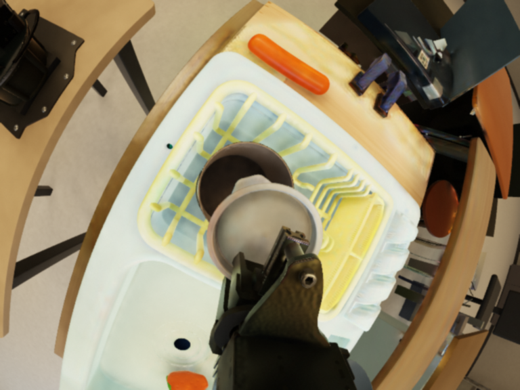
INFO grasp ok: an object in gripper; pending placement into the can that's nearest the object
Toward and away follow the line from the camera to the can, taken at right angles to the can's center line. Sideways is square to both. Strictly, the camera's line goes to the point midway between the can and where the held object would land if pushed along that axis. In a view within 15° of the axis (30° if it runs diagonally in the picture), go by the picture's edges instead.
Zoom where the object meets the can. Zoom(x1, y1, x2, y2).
zoom(100, 110, 360, 370)
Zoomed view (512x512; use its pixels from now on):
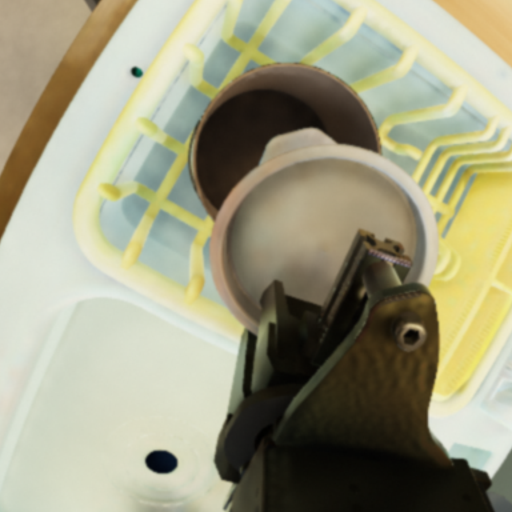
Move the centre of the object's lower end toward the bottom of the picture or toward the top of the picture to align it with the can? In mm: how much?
up, 22 mm
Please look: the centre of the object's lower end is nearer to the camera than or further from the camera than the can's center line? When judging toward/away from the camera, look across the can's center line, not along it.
further
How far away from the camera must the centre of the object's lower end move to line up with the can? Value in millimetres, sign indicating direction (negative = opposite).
-15
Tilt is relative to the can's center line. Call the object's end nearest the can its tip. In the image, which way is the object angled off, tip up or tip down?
Tip up
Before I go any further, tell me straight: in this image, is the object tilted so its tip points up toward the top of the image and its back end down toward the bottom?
Yes
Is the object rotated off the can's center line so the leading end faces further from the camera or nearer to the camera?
further
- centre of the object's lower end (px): (323, 245)
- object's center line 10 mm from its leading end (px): (326, 260)
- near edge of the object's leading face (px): (231, 209)
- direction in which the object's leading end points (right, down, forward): [-0.07, -0.26, 0.96]
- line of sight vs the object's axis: 25.4 deg
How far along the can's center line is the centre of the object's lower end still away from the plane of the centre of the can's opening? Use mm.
Unclear when looking along the axis: about 8 to 24 mm. A look from the side would help.
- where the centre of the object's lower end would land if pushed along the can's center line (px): (310, 237)
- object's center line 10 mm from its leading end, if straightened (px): (333, 252)
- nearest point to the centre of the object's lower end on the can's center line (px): (302, 160)
